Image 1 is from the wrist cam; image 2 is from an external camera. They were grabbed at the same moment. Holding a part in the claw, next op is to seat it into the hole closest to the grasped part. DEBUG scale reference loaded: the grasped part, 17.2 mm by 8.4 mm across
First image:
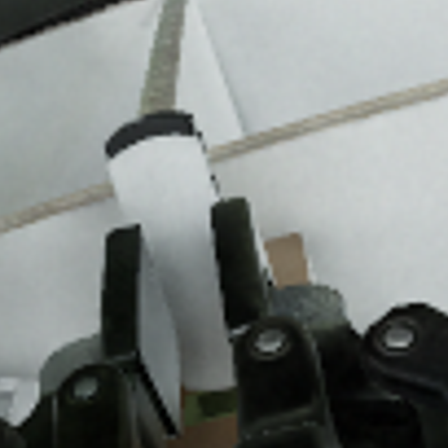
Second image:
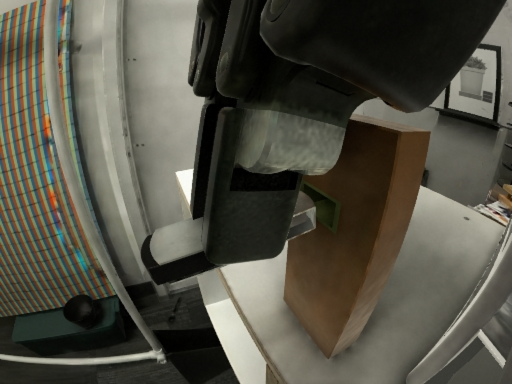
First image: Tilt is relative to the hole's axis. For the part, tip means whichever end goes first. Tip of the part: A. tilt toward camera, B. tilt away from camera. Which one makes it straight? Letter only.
B
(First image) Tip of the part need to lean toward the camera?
No
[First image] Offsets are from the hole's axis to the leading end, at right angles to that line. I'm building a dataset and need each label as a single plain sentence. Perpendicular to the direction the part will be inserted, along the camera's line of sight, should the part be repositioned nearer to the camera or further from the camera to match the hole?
It should be repositioned further from the camera.
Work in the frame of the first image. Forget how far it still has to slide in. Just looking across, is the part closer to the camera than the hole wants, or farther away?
closer
